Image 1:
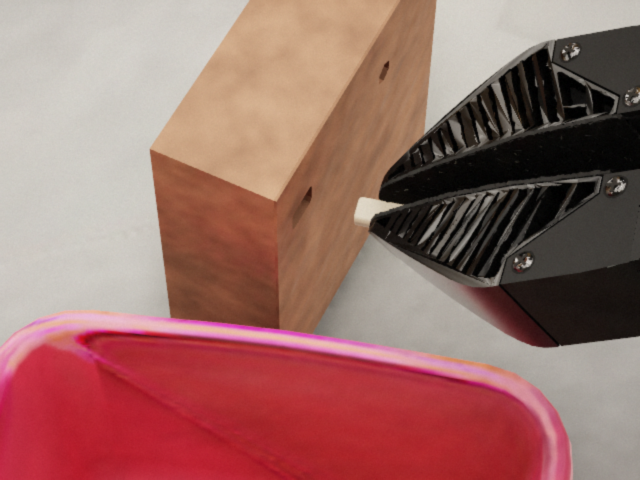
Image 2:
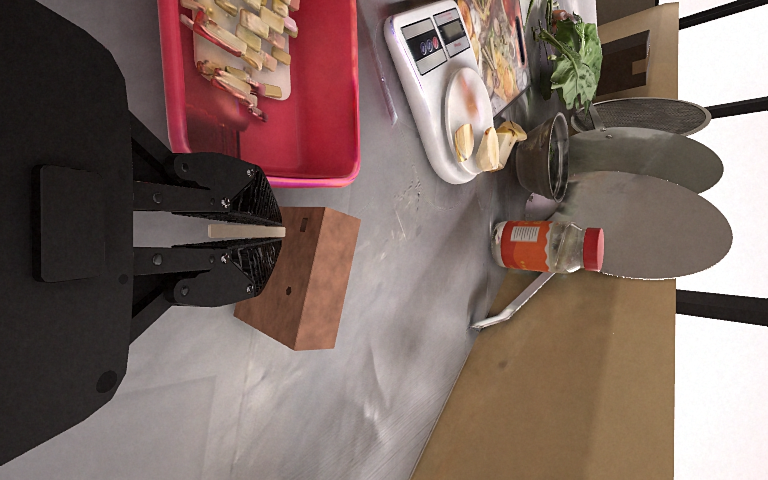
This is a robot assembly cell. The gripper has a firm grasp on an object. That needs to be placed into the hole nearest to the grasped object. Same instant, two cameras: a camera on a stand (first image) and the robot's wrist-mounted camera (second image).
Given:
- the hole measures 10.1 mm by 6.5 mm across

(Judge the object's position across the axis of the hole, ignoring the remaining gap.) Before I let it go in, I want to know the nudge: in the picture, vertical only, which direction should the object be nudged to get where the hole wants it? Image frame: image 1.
Down
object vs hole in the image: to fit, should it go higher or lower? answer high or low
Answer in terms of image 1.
low
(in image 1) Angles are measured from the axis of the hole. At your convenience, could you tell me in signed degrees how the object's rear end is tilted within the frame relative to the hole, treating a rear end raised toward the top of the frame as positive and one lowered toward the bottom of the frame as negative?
+11.4°
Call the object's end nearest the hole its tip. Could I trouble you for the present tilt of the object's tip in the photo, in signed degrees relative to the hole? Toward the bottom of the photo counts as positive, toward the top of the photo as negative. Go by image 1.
+11.4°
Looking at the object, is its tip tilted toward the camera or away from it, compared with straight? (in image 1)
toward
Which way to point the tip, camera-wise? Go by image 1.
Away from the camera.
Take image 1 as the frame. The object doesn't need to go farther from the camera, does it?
No, it doesn't.
